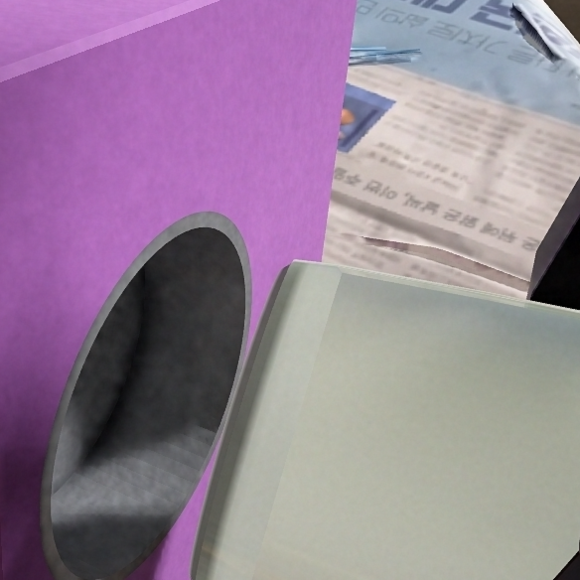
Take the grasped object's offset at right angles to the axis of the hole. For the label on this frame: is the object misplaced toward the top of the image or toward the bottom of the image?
Top
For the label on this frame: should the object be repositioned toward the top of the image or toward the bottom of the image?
Bottom
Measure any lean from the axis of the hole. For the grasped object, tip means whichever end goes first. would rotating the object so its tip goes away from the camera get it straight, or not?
yes
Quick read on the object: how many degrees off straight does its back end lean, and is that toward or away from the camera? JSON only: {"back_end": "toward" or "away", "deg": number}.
{"back_end": "away", "deg": 15.0}
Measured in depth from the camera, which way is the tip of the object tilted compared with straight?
Toward the camera
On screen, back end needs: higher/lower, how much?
Lower, 3.9°
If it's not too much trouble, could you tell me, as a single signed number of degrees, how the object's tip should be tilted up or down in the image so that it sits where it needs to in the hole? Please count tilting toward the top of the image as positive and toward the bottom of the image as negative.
+3.9°
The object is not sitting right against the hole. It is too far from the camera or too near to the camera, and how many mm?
Too near to the camera, by 3.0 mm.
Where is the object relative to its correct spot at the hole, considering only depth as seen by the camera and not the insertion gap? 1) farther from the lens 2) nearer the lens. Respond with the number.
2
